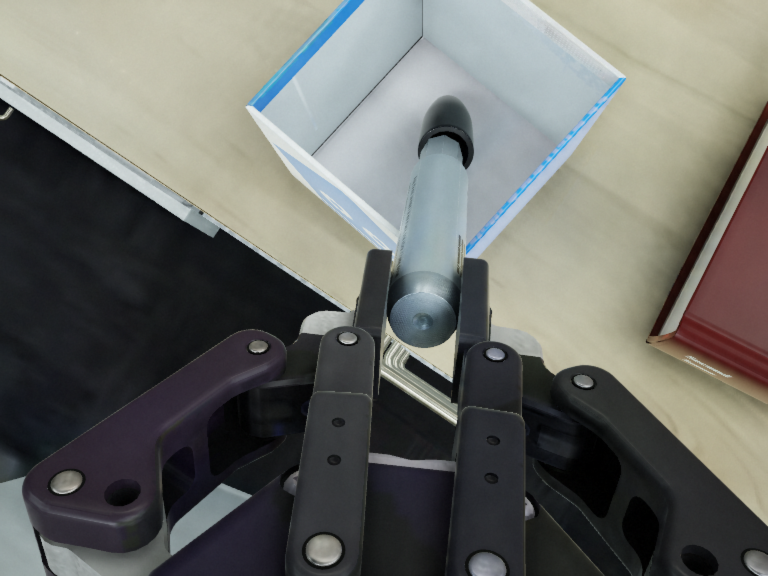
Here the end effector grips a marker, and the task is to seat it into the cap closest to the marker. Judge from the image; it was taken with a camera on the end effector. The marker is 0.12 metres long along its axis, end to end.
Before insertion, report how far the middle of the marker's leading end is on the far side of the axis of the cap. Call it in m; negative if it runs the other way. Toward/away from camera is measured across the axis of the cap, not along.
-0.0001
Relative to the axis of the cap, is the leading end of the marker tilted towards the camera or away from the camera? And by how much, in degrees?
away, 0.9°
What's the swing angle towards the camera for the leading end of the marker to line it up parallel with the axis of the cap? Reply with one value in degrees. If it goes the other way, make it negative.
0.9
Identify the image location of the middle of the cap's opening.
(445, 152)
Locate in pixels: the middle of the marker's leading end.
(441, 154)
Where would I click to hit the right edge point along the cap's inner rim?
(468, 154)
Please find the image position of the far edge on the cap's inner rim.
(444, 174)
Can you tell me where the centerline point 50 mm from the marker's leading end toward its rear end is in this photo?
(434, 209)
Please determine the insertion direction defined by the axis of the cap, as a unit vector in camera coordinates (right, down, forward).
[0.09, -0.53, 0.84]
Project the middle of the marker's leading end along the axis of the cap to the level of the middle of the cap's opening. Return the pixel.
(441, 152)
